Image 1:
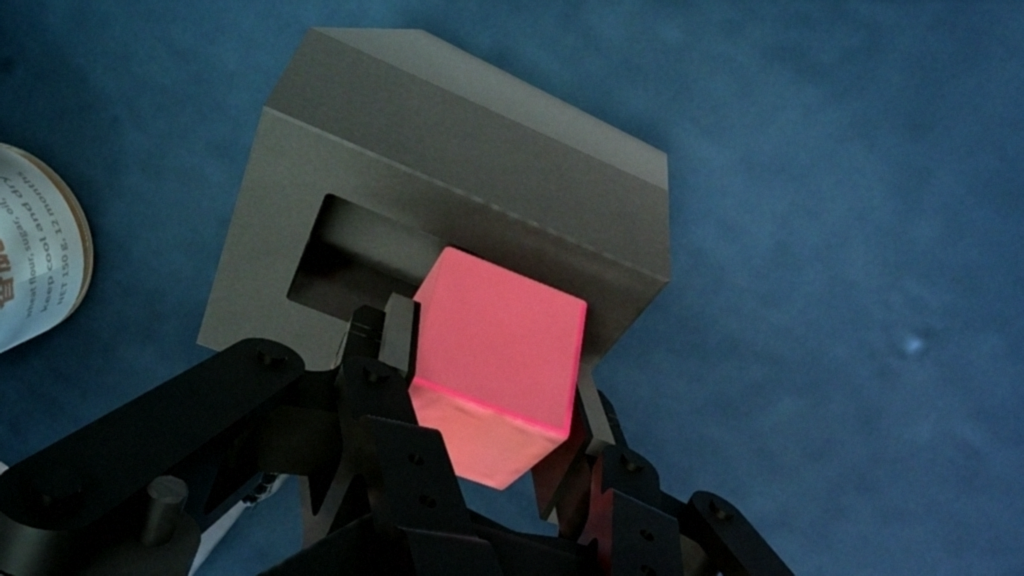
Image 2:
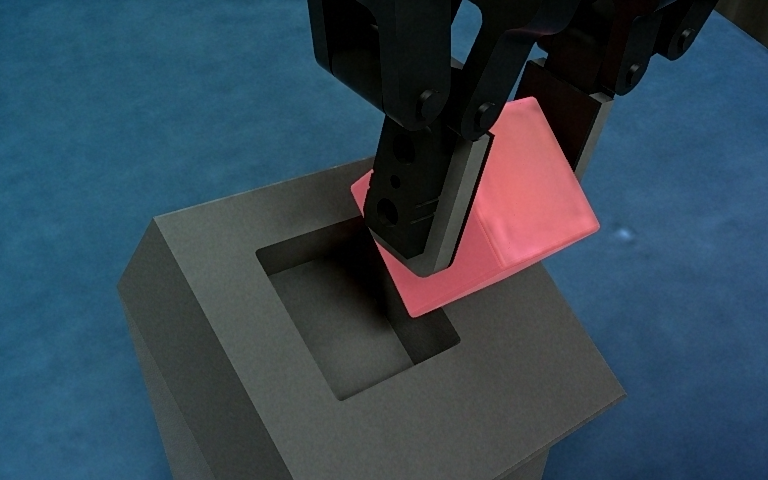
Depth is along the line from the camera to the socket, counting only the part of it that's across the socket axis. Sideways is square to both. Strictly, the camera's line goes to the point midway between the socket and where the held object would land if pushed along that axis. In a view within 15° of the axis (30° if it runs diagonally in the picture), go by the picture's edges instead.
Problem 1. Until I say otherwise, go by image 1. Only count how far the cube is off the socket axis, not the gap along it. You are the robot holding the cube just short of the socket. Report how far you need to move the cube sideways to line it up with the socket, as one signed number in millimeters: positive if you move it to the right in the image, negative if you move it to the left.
-27.3 mm

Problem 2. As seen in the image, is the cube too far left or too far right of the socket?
Too far right

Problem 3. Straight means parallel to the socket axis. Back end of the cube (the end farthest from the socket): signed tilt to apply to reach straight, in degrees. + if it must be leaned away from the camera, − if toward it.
-9°
